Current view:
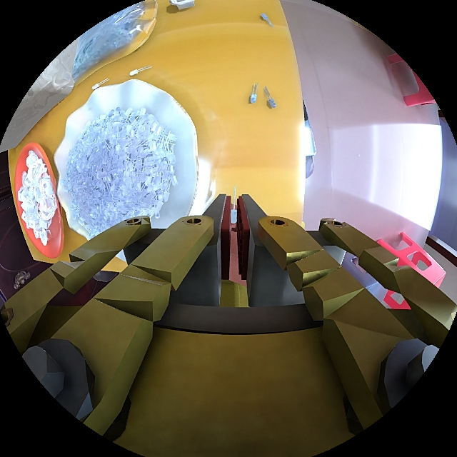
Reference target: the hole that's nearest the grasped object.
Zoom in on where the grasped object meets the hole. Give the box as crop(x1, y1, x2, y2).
crop(170, 150, 270, 250)
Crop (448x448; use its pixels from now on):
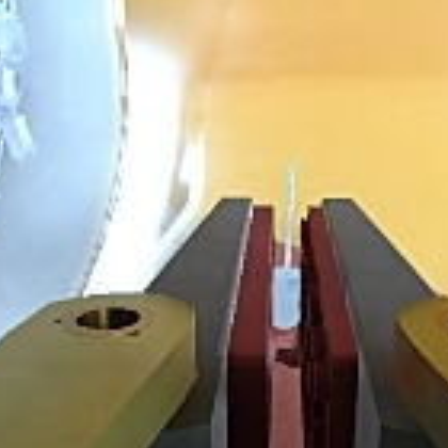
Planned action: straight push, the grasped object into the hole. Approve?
No. Swing the grasped object's tail end 2° right and 24° closer to the camera, pivoting on its leading end. Move the grasped object 0.0019 m right and 0.0064 m farther from the camera. Then push it straight in.
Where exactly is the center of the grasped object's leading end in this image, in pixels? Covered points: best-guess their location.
(284, 327)
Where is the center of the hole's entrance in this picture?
(294, 349)
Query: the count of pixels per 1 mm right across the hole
6.1
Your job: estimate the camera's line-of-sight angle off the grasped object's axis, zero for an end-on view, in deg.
69°
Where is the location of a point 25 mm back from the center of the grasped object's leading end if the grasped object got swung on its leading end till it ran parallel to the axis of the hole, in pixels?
(295, 187)
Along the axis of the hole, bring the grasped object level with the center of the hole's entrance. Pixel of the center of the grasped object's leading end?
(280, 377)
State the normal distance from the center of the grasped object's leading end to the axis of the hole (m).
0.0067 m
